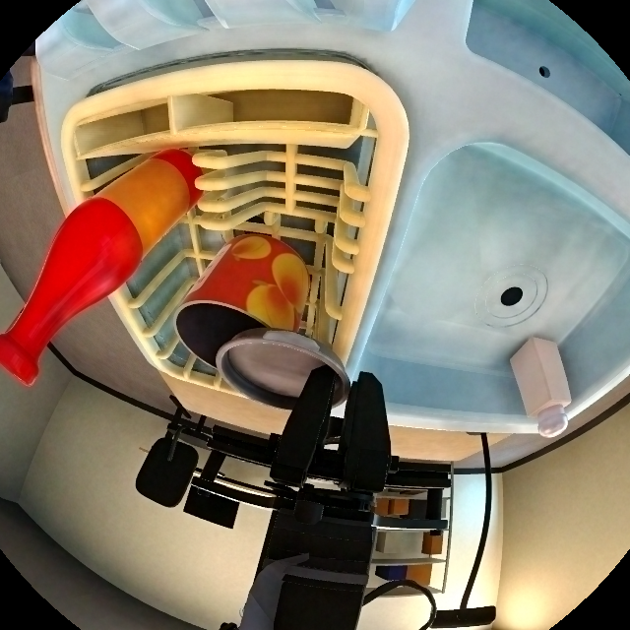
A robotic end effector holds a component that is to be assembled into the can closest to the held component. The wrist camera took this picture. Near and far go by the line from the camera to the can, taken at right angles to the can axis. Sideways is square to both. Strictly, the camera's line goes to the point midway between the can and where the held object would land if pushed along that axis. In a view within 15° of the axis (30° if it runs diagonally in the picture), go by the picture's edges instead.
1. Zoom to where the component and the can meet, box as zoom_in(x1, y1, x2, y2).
zoom_in(160, 180, 490, 510)
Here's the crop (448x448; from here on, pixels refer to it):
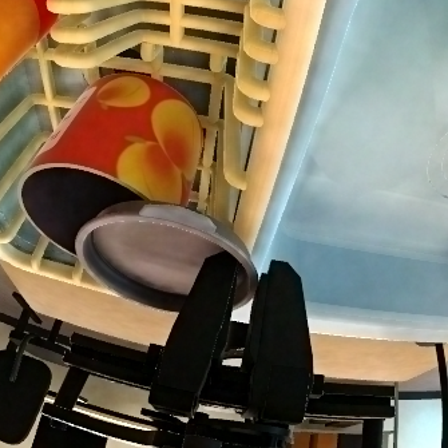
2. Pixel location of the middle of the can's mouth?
[93, 225]
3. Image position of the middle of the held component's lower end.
[169, 255]
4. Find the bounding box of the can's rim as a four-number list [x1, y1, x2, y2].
[22, 166, 173, 269]
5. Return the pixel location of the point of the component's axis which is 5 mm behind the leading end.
[165, 267]
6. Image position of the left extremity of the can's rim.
[21, 195]
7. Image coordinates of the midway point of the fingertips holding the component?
[248, 273]
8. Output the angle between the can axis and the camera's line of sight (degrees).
60
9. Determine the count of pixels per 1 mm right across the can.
2.7
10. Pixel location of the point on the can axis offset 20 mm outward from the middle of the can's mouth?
[73, 272]
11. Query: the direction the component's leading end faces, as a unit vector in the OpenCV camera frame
[0.16, -0.71, 0.69]
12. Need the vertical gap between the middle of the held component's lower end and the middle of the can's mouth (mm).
2
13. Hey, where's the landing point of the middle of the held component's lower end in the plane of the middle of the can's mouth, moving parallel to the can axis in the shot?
[170, 249]
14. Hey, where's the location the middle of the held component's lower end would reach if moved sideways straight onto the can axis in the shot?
[91, 230]
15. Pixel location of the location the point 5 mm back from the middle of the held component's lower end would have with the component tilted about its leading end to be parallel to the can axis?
[165, 267]
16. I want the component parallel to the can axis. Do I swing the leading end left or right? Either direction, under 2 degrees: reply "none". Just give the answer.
none
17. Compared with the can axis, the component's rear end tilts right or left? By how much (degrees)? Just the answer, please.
0 degrees
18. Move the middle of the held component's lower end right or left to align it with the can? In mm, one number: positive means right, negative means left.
-29
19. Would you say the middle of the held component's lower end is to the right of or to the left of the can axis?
right
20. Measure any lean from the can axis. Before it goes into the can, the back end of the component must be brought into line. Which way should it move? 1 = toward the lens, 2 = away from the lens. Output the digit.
2
